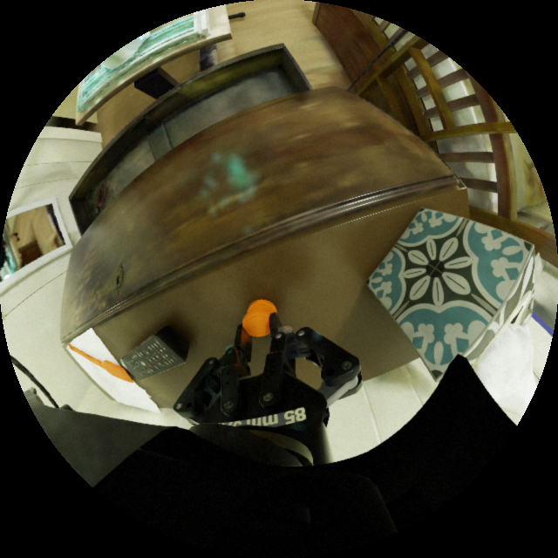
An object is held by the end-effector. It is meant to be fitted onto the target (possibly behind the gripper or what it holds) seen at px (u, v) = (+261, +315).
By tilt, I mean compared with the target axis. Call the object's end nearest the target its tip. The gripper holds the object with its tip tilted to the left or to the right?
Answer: The tip is tilted to the left.
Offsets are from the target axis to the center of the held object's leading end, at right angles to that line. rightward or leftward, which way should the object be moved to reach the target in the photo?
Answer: rightward
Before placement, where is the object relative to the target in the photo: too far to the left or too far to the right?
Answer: It's too far to the left.
